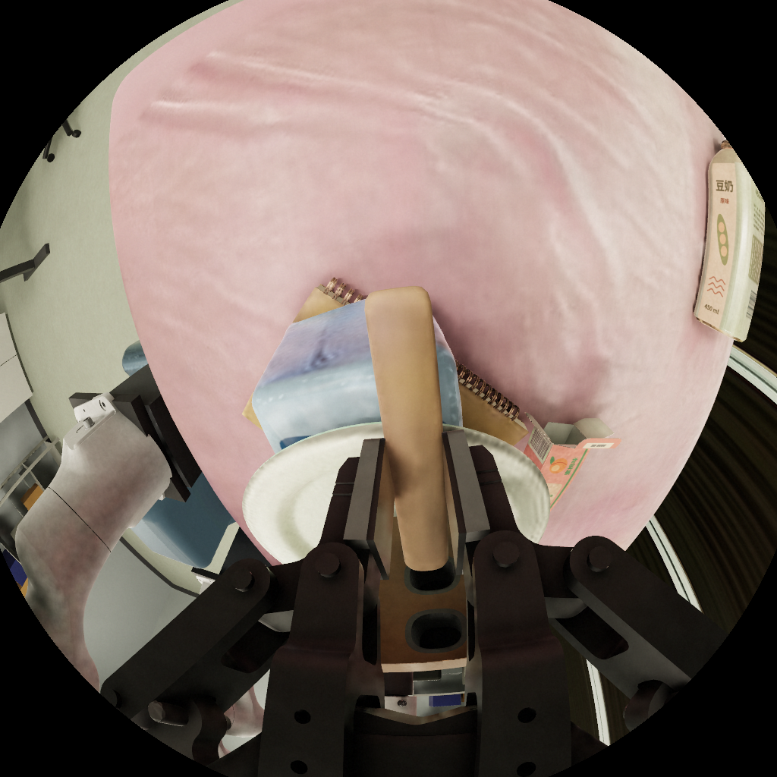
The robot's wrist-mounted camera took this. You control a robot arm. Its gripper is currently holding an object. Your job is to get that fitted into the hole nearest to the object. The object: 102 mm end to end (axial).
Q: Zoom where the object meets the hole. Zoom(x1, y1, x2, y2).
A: zoom(310, 400, 550, 640)
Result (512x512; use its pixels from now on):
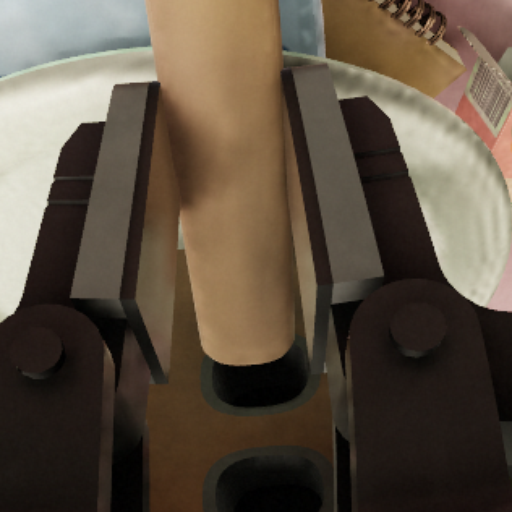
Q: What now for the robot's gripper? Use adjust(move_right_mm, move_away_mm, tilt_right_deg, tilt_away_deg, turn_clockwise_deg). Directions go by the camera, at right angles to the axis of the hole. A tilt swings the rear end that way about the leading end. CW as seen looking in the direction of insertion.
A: adjust(0.7, 2.2, -5, -11, 0)
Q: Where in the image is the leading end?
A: (248, 340)
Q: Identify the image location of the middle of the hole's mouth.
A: (259, 372)
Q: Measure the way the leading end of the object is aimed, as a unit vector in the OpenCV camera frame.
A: [0.13, 0.95, 0.29]
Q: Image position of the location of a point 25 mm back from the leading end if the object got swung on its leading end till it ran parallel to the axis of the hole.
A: (231, 275)
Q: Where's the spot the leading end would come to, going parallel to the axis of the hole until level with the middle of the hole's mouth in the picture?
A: (258, 381)
